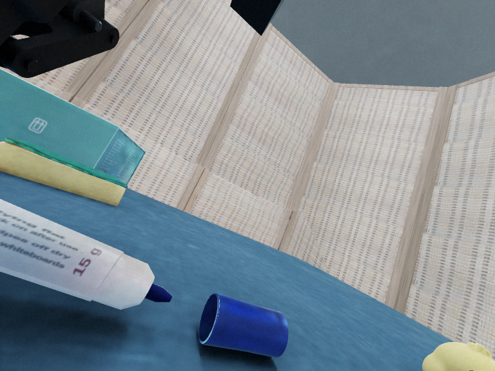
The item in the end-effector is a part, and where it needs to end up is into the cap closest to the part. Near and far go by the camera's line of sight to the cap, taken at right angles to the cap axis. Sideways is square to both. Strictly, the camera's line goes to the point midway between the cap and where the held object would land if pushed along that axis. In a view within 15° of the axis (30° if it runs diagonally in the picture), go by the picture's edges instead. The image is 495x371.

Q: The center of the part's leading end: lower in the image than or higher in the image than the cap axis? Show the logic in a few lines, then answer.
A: Leading end at (170, 298), cap at (208, 316)
Gap along the axis ≈ 14.7 mm
Pushed straight in, it lands at (211, 309)
Its miss has a component of 7.5 px up in the image
Scale that way ≈ 3.48 px/mm
Offset = 7.5 / 3.48 = 2.2 mm
Answer: Higher
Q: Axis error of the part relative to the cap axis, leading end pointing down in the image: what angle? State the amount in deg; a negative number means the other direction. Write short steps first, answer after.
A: Leading end at (170, 298)
30 mm back along its center line: (72, 261)
If it were straight, that would be at (66, 271)
The difference has a component of 12.4 px up in the image
At about 4.54 px/mm, that's 12.4 / 4.54 = 2.7 mm
Its back end leans asin(2.7 / 30) = 5° that way, so its leading end points down in the image
Answer: 5
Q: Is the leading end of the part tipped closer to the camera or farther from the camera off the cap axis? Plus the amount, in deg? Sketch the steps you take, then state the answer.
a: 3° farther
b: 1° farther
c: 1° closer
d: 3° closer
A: If it were straight, the part would be seen about 80° from end-on
It's seen about 77° from end-on
Its back end leans 80 - 77 = 3° closer to the camera, so its leading end points farther from the camera
Answer: a
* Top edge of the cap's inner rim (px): (214, 294)
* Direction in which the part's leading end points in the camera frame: [0.80, 0.53, 0.29]
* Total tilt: 6°
